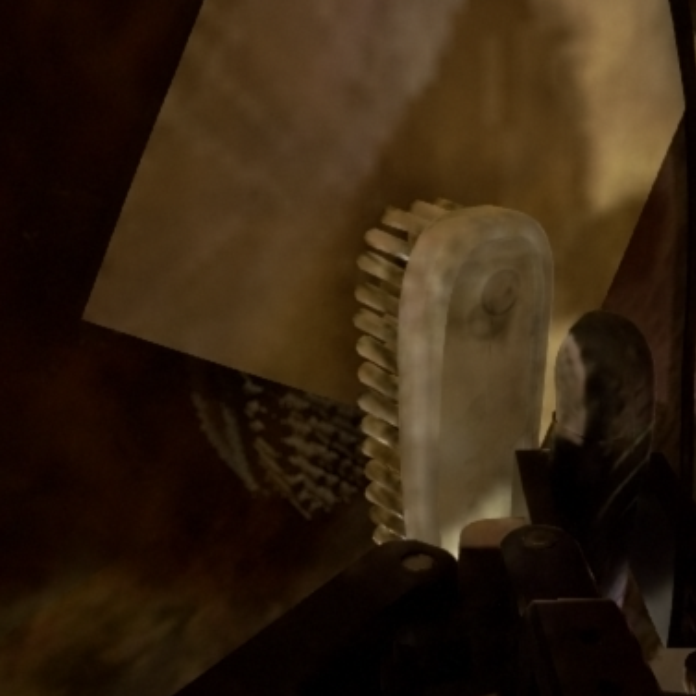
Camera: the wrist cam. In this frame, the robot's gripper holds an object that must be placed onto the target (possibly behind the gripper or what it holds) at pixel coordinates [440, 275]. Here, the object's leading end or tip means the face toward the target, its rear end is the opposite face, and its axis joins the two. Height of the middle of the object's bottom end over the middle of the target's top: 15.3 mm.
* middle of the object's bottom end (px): (419, 406)
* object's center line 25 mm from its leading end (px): (488, 442)
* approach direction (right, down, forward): [-0.67, -0.31, 0.67]
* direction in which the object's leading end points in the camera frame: [-0.65, -0.31, 0.69]
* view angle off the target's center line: 44.2°
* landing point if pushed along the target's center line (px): (381, 386)

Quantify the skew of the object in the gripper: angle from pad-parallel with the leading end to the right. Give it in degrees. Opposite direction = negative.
-39.4

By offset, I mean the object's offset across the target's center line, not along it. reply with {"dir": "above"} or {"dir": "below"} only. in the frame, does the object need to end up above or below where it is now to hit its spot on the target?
{"dir": "above"}

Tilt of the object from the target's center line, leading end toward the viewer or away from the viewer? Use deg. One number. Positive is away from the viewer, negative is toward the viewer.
1.5

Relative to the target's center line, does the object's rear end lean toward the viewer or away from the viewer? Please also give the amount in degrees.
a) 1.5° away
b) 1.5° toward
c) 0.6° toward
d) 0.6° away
b

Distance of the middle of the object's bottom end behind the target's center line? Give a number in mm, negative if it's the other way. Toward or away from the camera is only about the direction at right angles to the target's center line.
-3.6

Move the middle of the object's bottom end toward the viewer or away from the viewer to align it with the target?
away
